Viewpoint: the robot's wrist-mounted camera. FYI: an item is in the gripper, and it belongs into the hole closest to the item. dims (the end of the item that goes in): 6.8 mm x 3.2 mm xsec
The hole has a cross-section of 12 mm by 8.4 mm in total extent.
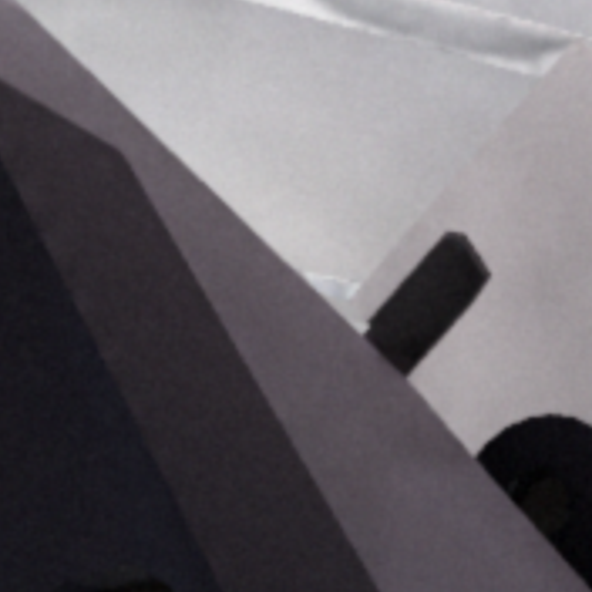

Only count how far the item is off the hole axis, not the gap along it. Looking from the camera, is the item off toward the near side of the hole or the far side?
Far side
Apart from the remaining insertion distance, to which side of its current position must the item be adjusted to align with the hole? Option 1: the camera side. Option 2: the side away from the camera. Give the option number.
1
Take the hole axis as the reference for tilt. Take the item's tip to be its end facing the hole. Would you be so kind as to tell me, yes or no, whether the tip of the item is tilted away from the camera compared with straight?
Yes
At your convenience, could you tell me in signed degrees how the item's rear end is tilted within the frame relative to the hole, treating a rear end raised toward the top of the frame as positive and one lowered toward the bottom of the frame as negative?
-8°
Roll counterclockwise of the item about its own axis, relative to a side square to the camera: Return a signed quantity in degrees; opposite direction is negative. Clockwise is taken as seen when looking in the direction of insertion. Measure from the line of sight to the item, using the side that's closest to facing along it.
-30
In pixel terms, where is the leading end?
(345, 331)
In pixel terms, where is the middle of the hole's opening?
(419, 312)
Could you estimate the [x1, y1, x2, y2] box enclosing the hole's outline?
[363, 238, 485, 389]
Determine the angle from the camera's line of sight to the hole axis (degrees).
58
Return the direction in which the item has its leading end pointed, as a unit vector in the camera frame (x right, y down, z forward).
[0.68, 0.26, 0.69]
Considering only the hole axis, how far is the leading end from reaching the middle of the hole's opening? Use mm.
3 mm
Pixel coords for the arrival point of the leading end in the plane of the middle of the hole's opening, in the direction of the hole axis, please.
(372, 348)
